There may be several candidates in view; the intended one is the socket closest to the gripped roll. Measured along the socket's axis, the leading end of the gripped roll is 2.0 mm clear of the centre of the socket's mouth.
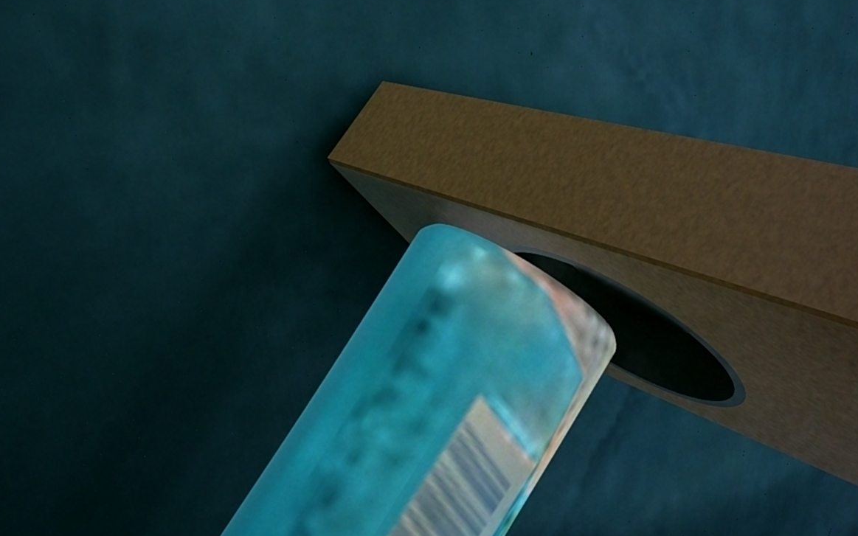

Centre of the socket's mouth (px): [611, 328]
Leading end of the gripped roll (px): [522, 282]
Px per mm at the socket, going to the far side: 1.3
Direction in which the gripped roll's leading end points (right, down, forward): [0.54, -0.83, 0.14]
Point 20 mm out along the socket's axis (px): [559, 414]
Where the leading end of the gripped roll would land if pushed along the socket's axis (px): [527, 274]

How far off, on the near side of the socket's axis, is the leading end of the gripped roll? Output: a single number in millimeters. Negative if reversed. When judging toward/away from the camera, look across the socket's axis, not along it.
1.9

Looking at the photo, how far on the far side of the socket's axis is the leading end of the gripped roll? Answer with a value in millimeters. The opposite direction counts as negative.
-1.9

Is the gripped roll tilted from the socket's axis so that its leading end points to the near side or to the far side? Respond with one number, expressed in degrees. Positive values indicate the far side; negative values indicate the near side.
-4
